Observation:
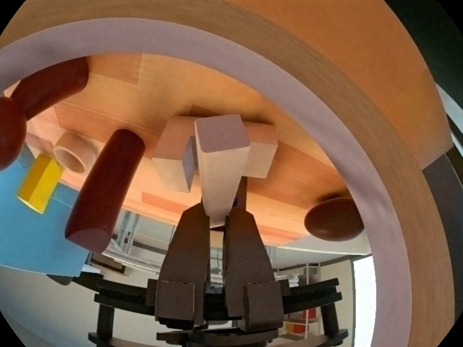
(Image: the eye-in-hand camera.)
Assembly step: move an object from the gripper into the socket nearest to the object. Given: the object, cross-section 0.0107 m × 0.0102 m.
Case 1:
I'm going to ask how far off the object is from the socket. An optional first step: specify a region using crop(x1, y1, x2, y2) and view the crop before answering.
crop(190, 140, 310, 260)
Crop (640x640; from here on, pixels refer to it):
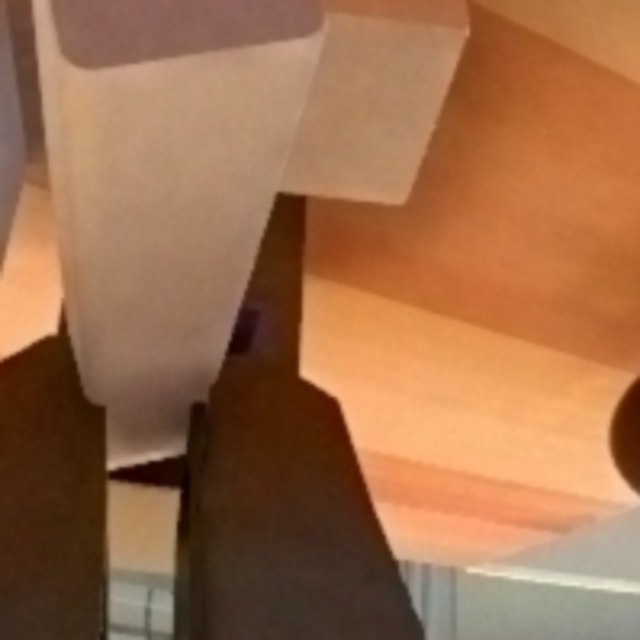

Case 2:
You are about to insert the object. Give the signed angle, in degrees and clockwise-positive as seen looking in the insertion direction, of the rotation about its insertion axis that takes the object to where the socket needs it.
+20°

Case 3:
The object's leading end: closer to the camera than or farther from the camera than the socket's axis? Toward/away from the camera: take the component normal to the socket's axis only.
closer

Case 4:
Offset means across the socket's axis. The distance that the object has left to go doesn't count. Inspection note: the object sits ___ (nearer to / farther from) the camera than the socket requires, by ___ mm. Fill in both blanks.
Nearer to, 9 mm

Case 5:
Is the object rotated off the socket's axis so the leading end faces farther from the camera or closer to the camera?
farther

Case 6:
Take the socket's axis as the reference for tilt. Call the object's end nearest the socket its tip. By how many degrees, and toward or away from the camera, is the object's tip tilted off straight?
7 degrees, away from the camera.

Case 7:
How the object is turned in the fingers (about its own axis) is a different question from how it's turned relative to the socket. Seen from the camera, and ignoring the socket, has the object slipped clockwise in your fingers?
No

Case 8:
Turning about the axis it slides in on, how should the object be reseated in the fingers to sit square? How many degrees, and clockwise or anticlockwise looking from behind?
14 degrees clockwise

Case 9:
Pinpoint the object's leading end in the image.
[135, 416]

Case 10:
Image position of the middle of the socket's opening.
[195, 356]

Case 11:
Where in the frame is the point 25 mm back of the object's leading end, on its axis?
[141, 334]

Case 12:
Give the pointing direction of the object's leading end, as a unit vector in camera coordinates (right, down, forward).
[-0.10, 0.48, 0.87]

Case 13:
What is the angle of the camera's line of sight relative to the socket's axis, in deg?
26

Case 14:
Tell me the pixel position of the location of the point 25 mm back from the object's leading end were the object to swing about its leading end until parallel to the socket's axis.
[147, 301]

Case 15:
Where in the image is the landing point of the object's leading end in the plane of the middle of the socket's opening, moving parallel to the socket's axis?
[134, 426]

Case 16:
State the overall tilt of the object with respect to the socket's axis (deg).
7
